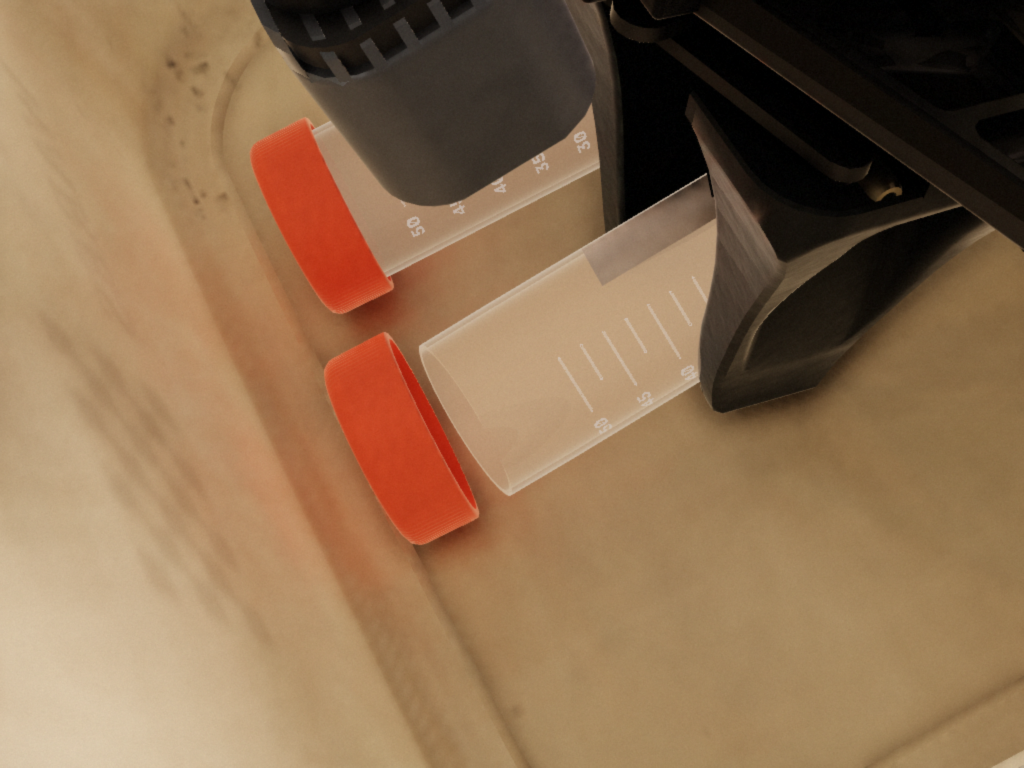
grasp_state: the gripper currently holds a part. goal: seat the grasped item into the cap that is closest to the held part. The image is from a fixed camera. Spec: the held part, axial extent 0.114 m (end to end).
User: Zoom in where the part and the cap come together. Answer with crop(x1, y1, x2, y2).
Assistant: crop(360, 160, 840, 640)
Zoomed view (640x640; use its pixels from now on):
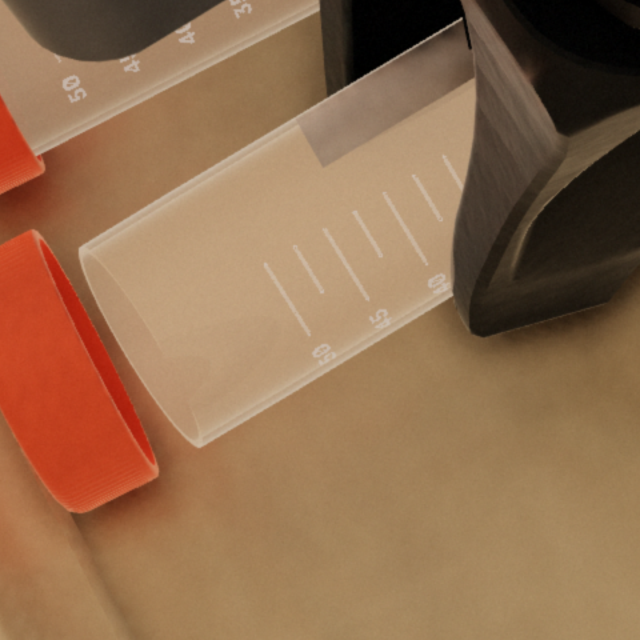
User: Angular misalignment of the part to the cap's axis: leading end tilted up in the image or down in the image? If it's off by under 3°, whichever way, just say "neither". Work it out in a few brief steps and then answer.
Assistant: Leading end at (141, 346)
30 mm back along its center line: (343, 225)
If it were straight, that would be at (351, 240)
The difference has a component of 16.9 px up in the image
At about 7.89 px/mm, that's 16.9 / 7.89 = 2.1 mm
Its rear end leans asin(2.1 / 30) = 4° that way, so its leading end points down in the image
So: Down
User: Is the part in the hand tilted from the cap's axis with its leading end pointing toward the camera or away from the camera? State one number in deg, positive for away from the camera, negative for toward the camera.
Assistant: +6
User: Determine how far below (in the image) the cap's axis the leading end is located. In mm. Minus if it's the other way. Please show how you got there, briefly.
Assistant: Leading end at (141, 346), cap at (97, 351)
Gap along the axis ≈ 5.1 mm
Pushed straight in, it lands at (105, 364)
Its miss has a component of 15.3 px down in the image
Scale that way ≈ 7.89 px/mm
Offset = 15.3 / 7.89 = 1.9 mm
So: +1.9
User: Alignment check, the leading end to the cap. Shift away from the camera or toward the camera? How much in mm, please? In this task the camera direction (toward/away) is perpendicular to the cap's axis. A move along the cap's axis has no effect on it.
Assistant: Unclear from this view: probably between 7.0 mm toward and 4.0 mm away. A closer look or another angle would help.
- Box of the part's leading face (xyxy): [78, 246, 202, 447]
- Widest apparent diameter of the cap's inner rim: 254 px
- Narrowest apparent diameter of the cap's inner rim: 17 px
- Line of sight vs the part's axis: 82°
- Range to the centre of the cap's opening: 25.2 cm
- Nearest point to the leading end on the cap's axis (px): (133, 333)
